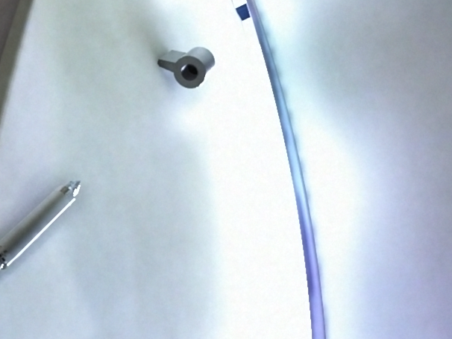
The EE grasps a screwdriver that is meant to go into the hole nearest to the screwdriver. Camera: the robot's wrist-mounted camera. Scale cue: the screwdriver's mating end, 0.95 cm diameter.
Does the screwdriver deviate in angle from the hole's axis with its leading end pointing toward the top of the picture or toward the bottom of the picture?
up
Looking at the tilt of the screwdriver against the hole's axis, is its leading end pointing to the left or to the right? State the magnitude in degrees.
4° right
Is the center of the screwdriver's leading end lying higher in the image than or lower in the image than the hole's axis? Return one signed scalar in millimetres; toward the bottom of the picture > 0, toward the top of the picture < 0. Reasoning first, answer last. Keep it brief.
Leading end at (79, 180), hole at (189, 72)
Gap along the axis ≈ 181.5 mm
Pushed straight in, it lands at (183, 78)
Its miss has a component of 7.0 px toward the bottom of the picture
Scale that way ≈ 1.17 px/mm
Offset = 7.0 / 1.17 = 6.0 mm
So: 6.0
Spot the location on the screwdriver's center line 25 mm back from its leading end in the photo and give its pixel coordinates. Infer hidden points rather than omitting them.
(48, 211)
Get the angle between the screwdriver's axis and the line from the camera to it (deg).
48
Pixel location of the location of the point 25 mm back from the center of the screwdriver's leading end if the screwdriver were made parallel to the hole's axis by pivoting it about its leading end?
(51, 208)
